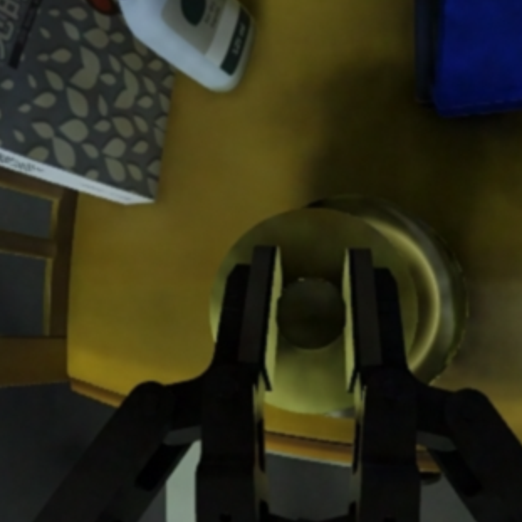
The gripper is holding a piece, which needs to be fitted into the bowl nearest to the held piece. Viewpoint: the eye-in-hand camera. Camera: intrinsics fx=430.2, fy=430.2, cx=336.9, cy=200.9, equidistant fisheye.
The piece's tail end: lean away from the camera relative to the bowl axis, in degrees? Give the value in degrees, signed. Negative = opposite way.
-22

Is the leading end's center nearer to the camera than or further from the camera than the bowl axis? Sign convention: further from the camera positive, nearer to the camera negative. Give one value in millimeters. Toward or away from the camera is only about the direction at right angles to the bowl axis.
3.7

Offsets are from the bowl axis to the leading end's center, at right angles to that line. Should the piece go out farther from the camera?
No

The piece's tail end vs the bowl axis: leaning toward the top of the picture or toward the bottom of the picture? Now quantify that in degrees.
Down, 1 degree
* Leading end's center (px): (313, 311)
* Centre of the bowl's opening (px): (340, 307)
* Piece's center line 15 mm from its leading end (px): (312, 312)
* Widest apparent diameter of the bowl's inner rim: 209 px
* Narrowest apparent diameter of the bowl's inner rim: 196 px
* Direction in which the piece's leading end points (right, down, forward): [-0.03, 0.23, 0.97]
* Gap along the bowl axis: 18.2 mm
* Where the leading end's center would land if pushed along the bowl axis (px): (331, 310)
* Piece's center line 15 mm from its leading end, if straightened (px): (294, 312)
